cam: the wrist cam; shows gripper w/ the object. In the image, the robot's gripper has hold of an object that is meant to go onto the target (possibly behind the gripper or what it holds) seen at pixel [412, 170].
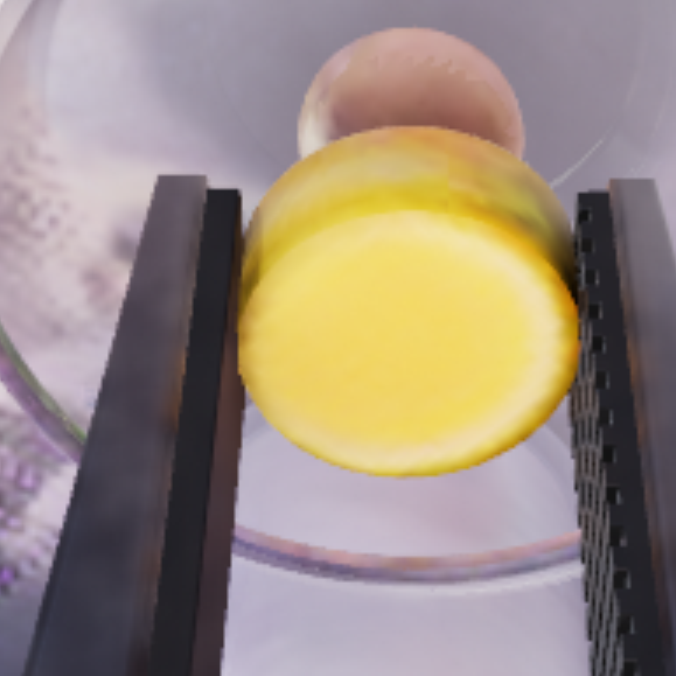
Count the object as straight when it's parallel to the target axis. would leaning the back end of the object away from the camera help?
no
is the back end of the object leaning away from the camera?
yes
